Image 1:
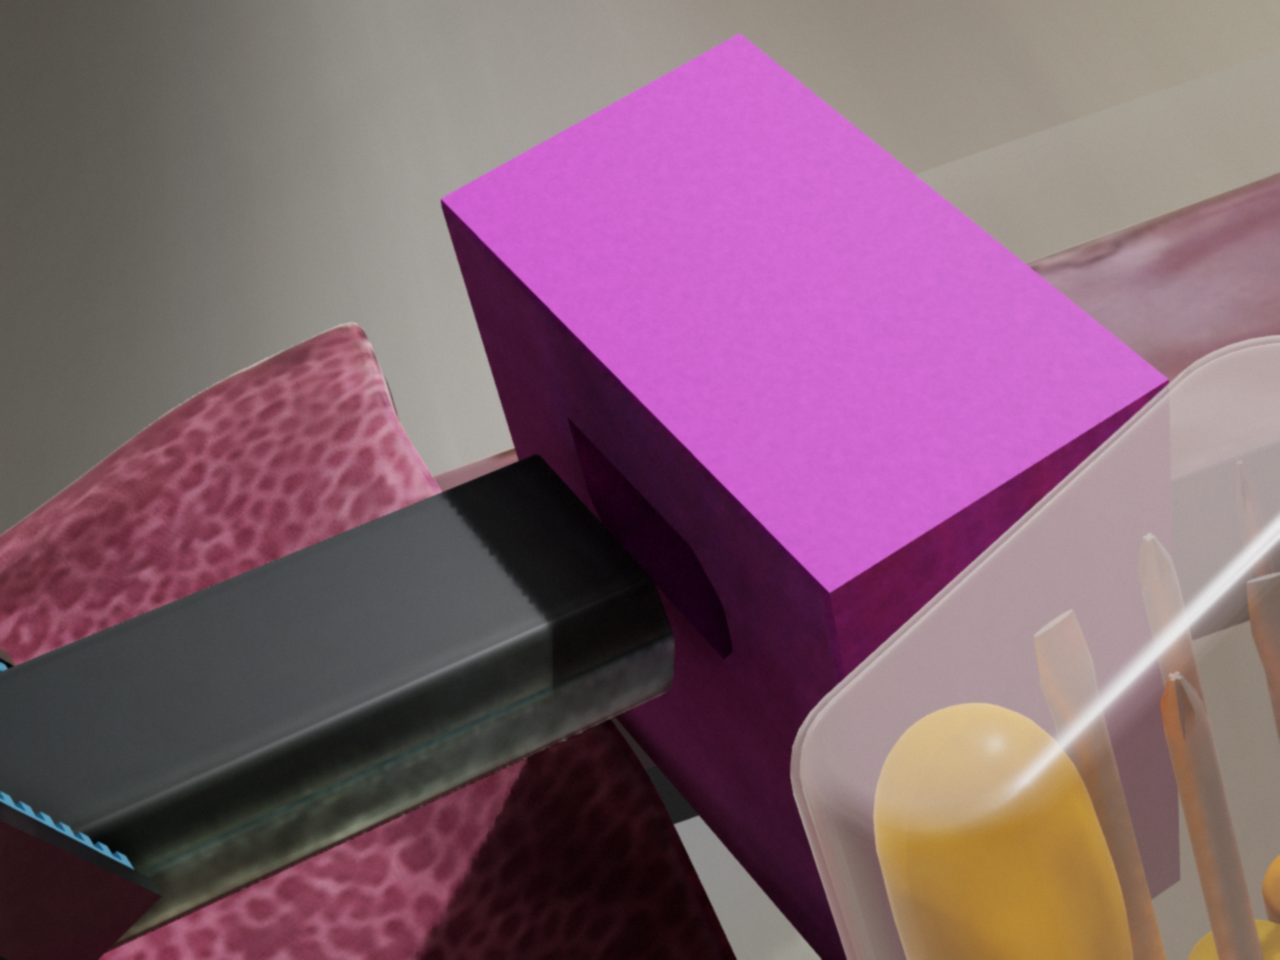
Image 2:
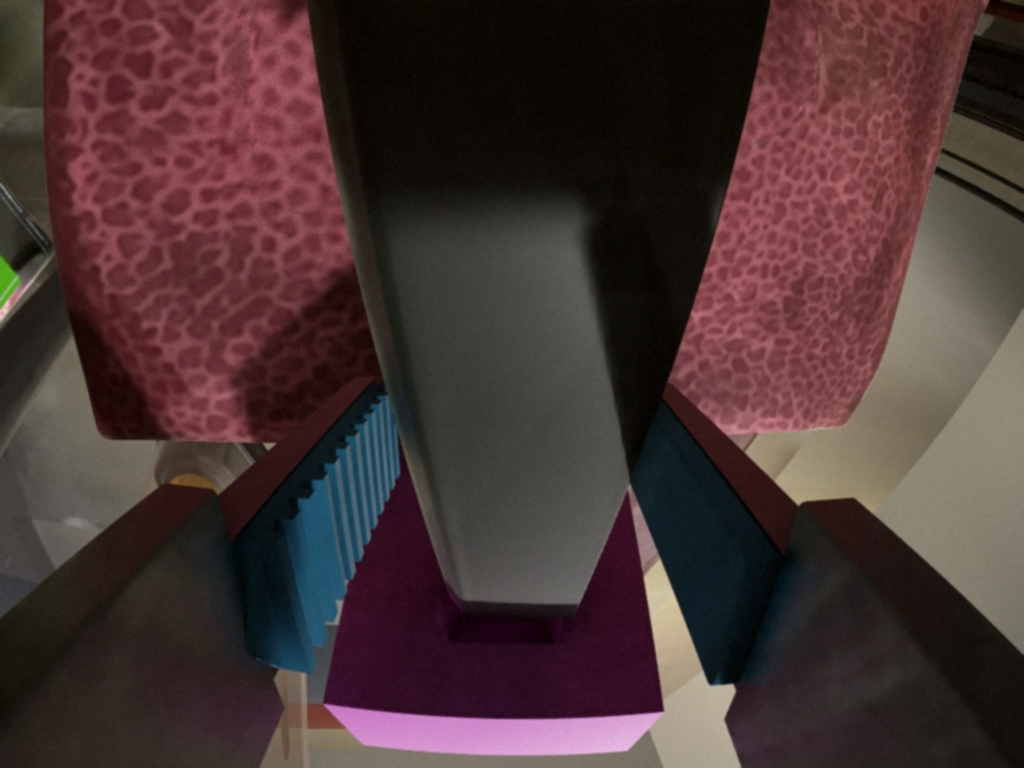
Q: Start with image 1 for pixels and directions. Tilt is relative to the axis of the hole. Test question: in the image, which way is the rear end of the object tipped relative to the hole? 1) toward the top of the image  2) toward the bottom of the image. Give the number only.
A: 1
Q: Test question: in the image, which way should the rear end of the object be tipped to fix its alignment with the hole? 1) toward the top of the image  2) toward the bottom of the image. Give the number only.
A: 2
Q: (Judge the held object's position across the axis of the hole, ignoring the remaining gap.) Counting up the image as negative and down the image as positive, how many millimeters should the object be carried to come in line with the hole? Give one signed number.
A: -0.9 mm
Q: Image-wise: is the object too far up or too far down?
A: Too far down
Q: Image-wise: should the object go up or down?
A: Up
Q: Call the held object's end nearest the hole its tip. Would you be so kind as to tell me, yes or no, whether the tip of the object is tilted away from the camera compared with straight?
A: Yes
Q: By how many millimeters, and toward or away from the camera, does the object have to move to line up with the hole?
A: 6.8 mm toward the camera.
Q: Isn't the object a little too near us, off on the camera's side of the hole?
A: No
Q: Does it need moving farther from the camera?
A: No.
